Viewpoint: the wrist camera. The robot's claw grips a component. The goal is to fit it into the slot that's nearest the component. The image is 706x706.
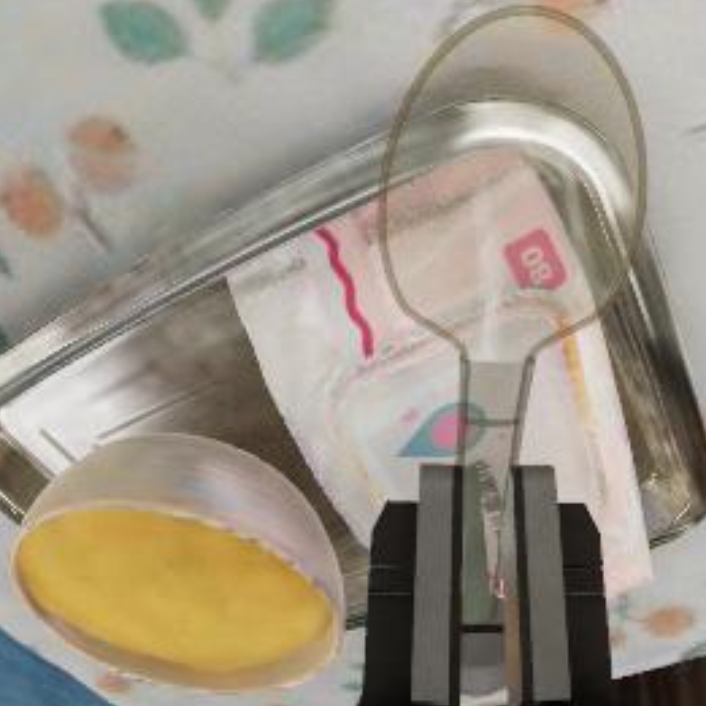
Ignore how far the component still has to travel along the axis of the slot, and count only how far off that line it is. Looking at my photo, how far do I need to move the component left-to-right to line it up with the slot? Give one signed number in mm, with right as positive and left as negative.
+2 mm
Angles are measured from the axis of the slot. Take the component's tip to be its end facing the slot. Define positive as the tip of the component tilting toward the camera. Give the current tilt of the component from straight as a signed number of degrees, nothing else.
-7
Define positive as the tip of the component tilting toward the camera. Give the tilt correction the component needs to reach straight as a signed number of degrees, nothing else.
7
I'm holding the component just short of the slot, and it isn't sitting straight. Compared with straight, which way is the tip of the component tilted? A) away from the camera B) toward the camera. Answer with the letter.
A
